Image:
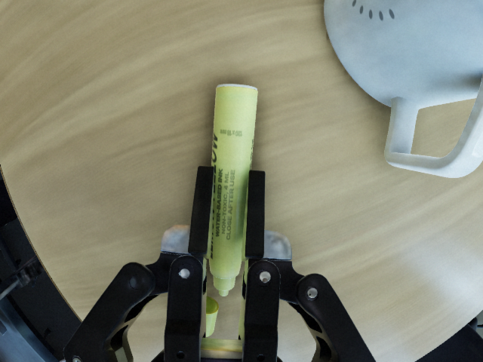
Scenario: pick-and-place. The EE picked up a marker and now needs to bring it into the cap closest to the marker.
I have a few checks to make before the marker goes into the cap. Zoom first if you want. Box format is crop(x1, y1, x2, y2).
crop(170, 250, 270, 350)
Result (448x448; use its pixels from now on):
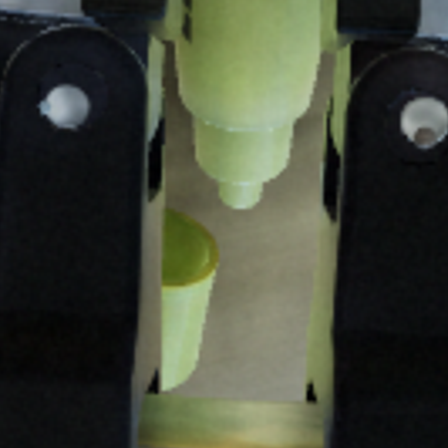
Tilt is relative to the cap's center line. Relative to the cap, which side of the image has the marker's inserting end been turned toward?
Right
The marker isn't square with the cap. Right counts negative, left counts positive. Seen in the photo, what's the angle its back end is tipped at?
11°
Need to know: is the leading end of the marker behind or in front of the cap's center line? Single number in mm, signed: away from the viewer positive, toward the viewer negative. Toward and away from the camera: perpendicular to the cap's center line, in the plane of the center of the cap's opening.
2.6
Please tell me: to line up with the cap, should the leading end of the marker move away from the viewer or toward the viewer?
Toward
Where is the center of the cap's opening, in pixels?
(161, 244)
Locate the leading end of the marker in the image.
(239, 206)
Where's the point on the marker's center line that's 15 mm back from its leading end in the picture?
(243, 119)
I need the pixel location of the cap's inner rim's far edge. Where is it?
(171, 215)
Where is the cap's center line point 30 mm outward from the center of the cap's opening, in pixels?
(209, 70)
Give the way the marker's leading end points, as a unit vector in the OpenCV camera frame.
[-0.08, 0.97, 0.25]
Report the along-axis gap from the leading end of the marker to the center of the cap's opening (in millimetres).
8.4 mm
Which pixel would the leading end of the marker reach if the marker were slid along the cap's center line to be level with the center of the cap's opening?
(225, 249)
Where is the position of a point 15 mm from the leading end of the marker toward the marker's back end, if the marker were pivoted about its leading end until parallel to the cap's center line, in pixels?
(266, 120)
